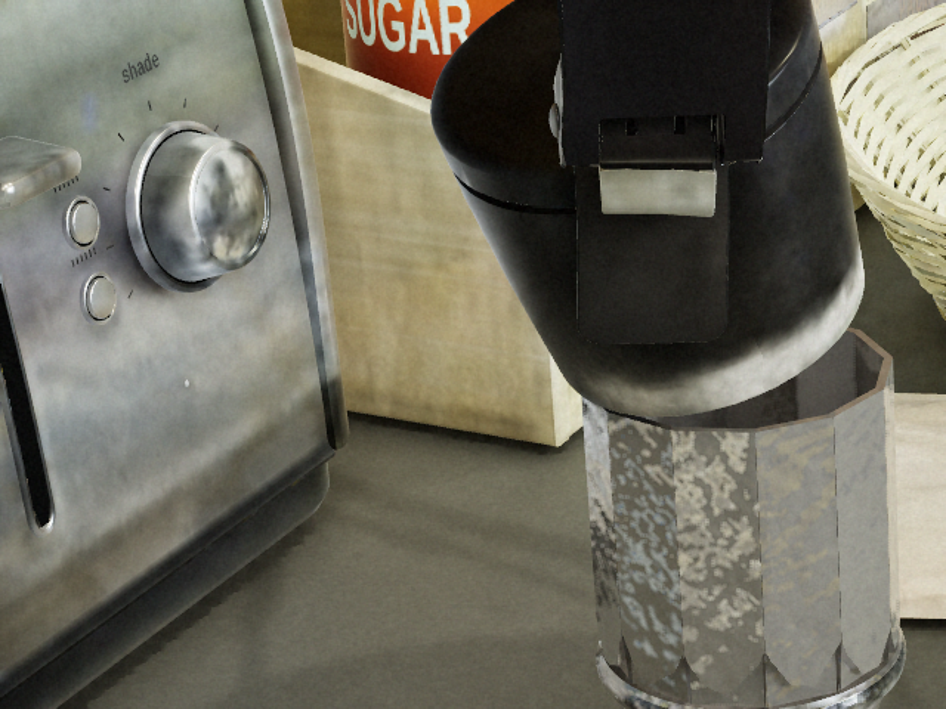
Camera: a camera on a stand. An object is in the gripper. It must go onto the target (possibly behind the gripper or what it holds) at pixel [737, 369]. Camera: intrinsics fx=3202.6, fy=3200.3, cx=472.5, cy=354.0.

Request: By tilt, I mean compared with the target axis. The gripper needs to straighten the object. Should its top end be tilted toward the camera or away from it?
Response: away

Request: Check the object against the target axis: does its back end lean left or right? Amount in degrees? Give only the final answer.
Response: 14° left

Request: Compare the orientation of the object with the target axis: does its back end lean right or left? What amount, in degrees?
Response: 14° left

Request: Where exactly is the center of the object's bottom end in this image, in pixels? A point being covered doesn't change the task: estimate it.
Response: [710, 317]

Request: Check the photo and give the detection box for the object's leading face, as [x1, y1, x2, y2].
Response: [558, 222, 866, 419]

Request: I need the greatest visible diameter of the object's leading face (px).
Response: 319

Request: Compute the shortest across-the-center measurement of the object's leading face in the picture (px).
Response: 177

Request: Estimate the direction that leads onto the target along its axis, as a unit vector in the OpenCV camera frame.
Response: [0.07, 0.92, 0.38]

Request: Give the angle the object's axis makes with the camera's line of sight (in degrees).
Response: 56

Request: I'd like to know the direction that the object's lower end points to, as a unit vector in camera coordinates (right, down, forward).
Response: [0.32, 0.78, 0.55]

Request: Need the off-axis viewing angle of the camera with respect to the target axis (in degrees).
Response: 67

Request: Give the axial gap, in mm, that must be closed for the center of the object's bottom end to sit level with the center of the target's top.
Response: 9.2 mm

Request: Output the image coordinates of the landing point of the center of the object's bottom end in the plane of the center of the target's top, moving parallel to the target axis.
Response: [713, 371]

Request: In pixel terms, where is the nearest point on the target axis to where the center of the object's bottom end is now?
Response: [734, 315]

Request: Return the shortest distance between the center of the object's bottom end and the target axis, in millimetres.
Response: 3.8
